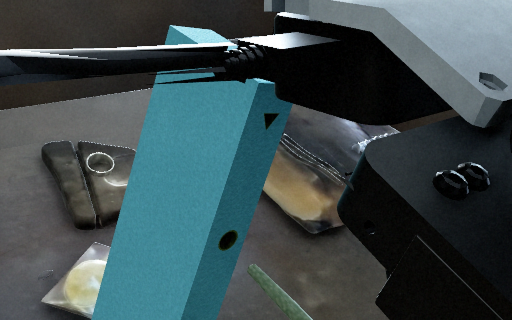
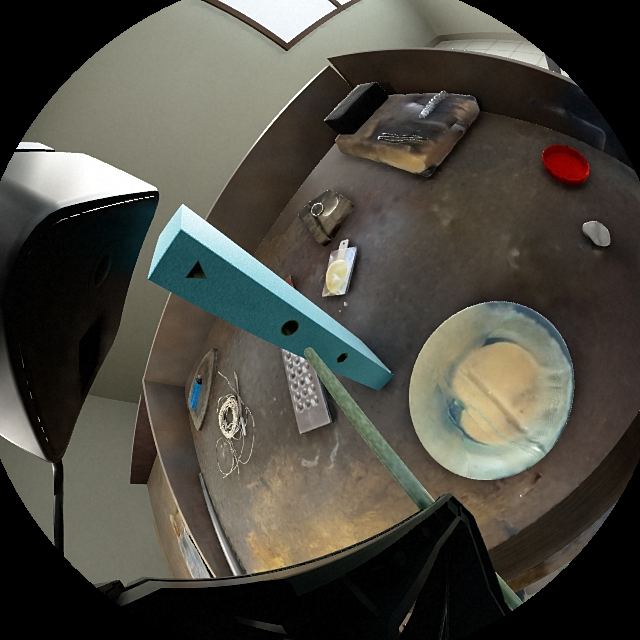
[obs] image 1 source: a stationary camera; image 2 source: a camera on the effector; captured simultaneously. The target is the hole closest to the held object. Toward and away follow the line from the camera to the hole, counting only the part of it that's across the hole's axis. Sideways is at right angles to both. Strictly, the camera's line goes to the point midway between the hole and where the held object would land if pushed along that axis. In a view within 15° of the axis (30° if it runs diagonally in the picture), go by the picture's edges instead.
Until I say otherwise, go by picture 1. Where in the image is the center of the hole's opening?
(228, 240)

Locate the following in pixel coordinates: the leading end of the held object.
(250, 267)

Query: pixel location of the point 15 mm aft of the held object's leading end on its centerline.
(277, 295)

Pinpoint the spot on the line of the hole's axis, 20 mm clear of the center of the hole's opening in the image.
(264, 273)

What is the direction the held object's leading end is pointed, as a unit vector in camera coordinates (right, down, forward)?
[-0.61, -0.52, 0.60]

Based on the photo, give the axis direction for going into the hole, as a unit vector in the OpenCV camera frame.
[-0.63, -0.48, 0.61]

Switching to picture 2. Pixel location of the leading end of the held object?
(306, 349)

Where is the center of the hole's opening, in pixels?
(289, 328)

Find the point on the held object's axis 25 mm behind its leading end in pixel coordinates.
(341, 396)

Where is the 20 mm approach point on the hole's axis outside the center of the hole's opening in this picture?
(311, 358)

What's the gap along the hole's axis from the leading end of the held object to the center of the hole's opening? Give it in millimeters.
13.4 mm

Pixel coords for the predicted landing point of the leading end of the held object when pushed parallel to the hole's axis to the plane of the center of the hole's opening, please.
(293, 329)

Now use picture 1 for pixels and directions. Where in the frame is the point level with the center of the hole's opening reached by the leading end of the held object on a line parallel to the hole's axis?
(226, 245)

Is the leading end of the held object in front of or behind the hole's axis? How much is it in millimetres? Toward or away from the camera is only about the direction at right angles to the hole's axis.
1.3 mm behind

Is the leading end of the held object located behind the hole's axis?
yes

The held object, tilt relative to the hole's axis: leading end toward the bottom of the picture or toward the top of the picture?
up

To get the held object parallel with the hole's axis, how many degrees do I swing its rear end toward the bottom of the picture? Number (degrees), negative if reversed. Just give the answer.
-3

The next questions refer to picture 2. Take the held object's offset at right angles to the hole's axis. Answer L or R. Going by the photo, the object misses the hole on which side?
R
